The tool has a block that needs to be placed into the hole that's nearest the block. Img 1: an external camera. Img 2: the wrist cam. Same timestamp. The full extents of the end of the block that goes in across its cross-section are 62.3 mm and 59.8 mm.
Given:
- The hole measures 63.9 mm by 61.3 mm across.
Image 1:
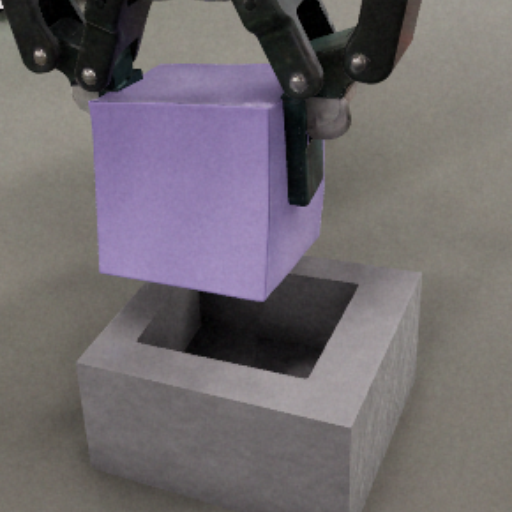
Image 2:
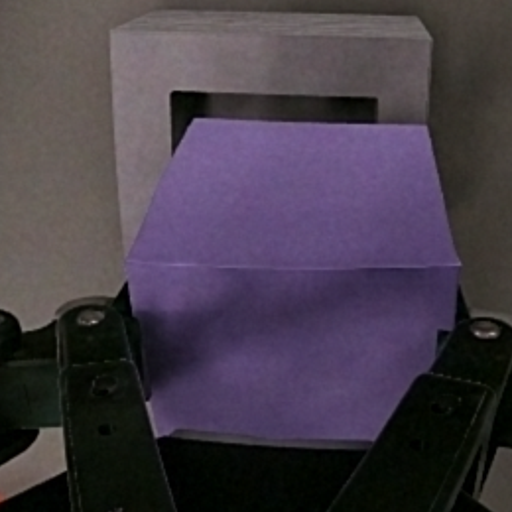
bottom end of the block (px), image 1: (210, 255)
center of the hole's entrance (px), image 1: (247, 313)
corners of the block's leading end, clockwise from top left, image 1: (95, 273), (166, 216), (320, 237), (265, 303)
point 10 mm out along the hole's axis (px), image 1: (246, 289)
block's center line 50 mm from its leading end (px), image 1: (209, 119)
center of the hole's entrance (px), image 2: (273, 190)
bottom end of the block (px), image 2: (310, 219)
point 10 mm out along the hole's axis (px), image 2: (269, 203)
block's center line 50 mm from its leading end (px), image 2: (295, 342)
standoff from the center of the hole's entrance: 22.8 mm
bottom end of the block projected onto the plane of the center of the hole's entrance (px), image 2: (315, 188)
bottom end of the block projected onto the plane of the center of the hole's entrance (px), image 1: (213, 308)

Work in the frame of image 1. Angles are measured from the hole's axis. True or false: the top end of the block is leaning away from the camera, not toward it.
True

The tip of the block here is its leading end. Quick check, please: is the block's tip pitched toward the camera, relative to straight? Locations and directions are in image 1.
Yes

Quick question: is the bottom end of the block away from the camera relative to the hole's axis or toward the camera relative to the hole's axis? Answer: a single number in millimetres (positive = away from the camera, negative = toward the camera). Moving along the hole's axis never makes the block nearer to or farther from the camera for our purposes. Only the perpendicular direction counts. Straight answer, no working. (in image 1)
+3.9

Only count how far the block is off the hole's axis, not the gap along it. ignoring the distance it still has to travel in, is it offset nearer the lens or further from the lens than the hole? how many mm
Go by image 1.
further from the lens, 3.9 mm

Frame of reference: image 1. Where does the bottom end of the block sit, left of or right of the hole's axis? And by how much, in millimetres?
left, 12.2 mm

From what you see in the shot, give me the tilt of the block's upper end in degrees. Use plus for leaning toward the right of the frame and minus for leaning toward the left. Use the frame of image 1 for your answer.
3°

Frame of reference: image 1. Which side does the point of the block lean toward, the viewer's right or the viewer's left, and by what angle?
The viewer's left, 3°
